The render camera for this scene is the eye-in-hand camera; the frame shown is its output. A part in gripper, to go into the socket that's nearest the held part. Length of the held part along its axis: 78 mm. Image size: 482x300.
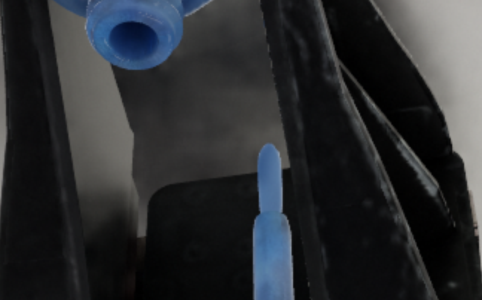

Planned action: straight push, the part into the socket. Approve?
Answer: Not yet. Move the part 17.9 mm to the left and 11.1 mm toward the viewer. Then guide it straight in.
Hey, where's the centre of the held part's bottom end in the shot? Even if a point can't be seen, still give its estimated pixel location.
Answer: (268, 147)
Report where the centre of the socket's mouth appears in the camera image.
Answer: (133, 40)
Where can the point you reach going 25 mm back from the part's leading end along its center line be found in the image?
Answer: (273, 291)
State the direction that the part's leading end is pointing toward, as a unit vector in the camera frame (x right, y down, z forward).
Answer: [-0.07, -0.76, 0.64]
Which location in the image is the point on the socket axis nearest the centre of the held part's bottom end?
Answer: (131, 85)
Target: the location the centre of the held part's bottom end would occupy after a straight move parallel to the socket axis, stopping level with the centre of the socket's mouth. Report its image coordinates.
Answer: (266, 103)
